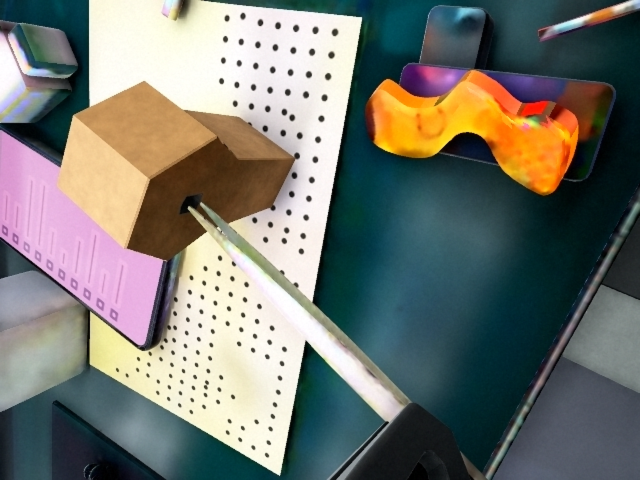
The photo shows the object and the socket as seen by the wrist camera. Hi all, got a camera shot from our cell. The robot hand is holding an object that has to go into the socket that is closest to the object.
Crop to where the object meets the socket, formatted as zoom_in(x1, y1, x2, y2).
zoom_in(170, 180, 280, 290)
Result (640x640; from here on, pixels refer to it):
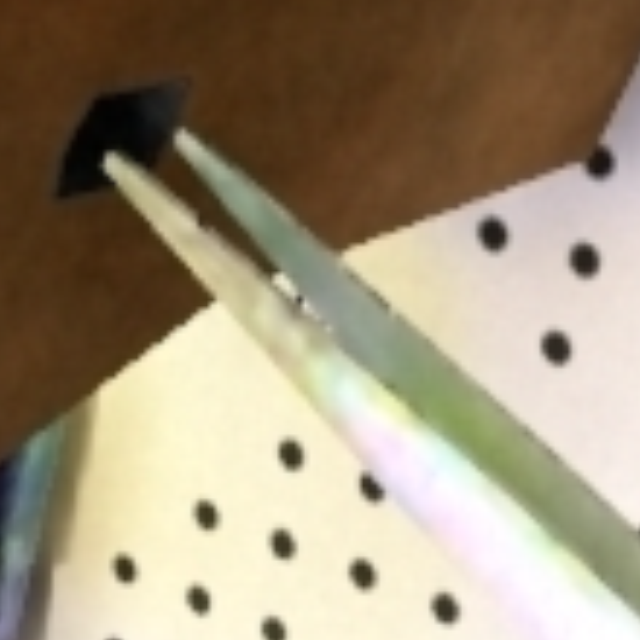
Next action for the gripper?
Tilt the object's rear end 5° up in the image and 6° towards the camera, pivoting on its leading end. Twist it 5° clockwise, as seen from its rear end. Shift the object 0.6 mm down in the image. Then guide it straight in.
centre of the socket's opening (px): (120, 139)
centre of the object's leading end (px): (145, 144)
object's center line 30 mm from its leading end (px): (523, 531)
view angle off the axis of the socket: 60°
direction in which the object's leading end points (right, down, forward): [-0.71, -0.69, 0.17]
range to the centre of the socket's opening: 15.3 cm
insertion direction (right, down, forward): [-0.76, -0.59, 0.27]
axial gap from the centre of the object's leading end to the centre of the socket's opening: 1.5 mm
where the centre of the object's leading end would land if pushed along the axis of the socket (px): (126, 128)
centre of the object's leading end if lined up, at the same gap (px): (139, 155)
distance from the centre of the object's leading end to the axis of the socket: 0.7 mm
